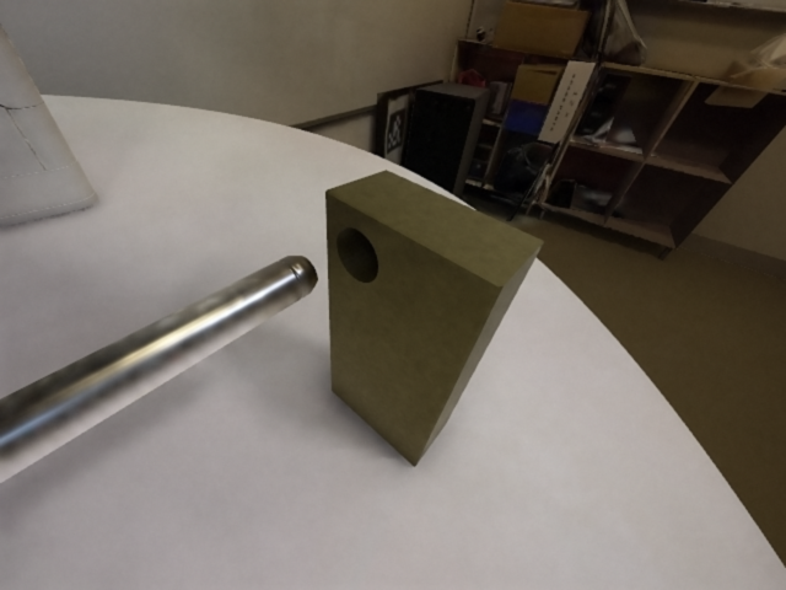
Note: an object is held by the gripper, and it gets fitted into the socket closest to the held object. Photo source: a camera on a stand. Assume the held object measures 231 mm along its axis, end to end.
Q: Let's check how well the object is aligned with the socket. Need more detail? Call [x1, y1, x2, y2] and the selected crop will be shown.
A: [100, 90, 390, 380]
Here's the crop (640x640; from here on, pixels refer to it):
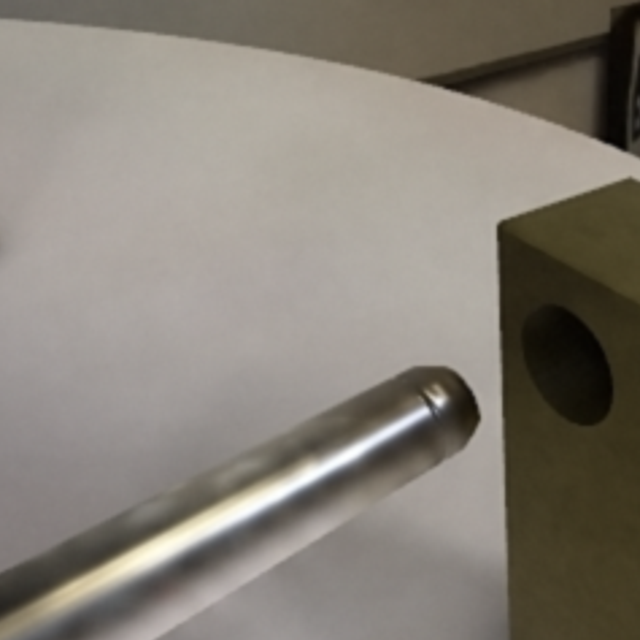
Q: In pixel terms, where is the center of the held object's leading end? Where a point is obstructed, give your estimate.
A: (465, 395)
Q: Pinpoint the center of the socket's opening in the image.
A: (565, 367)
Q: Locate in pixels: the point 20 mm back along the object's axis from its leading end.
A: (301, 476)
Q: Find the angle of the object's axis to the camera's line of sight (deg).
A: 63°
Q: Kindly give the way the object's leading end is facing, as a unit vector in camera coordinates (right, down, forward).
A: [0.65, -0.45, 0.61]
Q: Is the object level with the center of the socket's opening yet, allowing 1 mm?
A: no
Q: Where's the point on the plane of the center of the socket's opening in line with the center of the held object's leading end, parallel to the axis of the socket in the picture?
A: (530, 360)
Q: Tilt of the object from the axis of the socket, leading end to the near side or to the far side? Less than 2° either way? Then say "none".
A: none
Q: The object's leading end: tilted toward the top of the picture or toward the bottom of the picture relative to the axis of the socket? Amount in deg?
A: down, 1°
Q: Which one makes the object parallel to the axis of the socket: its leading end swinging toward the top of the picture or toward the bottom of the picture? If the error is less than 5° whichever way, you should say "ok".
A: ok
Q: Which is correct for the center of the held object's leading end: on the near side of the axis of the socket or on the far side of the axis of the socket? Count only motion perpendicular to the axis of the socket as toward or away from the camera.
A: far side
